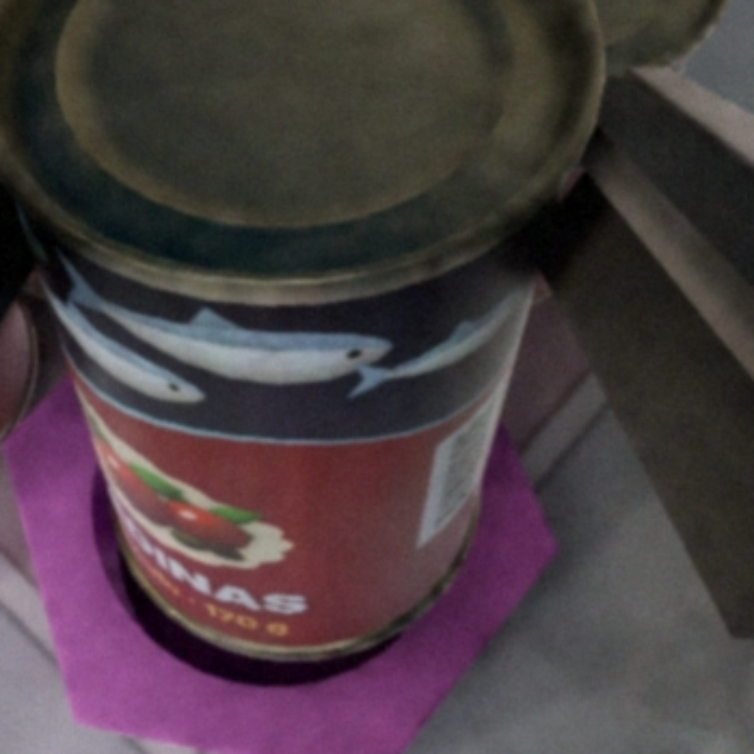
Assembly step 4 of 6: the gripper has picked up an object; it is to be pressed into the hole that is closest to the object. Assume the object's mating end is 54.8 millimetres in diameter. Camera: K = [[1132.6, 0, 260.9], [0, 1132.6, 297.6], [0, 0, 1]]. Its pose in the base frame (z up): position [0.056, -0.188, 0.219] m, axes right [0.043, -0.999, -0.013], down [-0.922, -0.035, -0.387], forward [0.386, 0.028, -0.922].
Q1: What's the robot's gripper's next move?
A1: Swing the object's upper end 12° down in the image, pivoting on its lower end. Shift the object 3.0 mm left. Then slide it straight in.

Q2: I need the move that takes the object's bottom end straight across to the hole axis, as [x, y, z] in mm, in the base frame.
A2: [-0.1, 3.0, 0.0]

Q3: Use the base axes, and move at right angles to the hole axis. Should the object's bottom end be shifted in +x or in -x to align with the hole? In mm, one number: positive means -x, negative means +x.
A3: +0.1

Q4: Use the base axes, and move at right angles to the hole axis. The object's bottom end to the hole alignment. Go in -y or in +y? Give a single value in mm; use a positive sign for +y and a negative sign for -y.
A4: +3.0

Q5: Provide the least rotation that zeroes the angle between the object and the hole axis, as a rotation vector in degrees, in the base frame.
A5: [2, -12, 0]
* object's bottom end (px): [293, 479]
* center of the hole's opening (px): [274, 493]
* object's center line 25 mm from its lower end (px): [292, 395]
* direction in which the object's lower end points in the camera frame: [0.03, 0.58, 0.82]
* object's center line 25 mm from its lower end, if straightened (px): [296, 433]
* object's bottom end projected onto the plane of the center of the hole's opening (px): [293, 493]
